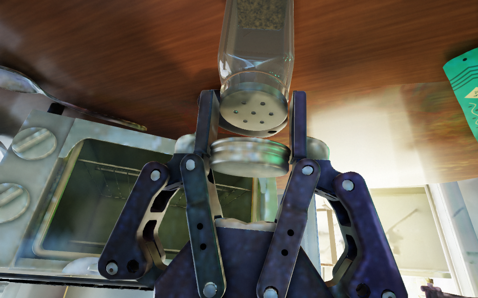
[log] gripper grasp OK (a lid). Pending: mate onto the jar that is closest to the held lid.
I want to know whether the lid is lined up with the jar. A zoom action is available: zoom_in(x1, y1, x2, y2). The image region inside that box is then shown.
zoom_in(210, 50, 340, 180)
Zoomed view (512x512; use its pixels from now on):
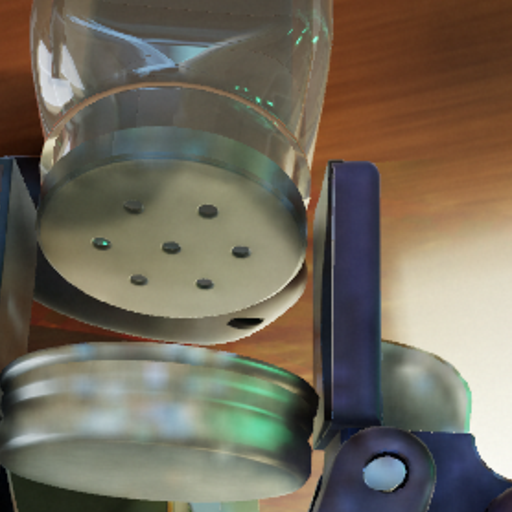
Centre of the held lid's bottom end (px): (160, 394)
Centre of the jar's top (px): (169, 249)
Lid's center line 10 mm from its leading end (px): (156, 461)
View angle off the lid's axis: 74.5°
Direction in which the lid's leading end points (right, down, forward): [0.06, -0.96, 0.27]
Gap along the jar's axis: 23.7 mm
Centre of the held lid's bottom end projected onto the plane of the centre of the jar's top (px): (166, 258)

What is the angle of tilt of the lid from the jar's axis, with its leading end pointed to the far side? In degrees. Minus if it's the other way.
-10.9

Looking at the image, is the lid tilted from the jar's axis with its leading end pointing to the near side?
Yes

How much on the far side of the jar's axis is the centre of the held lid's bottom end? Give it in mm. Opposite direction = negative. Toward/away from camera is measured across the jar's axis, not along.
2.4

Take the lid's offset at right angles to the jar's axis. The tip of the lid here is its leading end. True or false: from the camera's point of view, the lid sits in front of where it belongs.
False

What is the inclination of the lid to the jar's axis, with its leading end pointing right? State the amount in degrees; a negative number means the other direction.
0.5
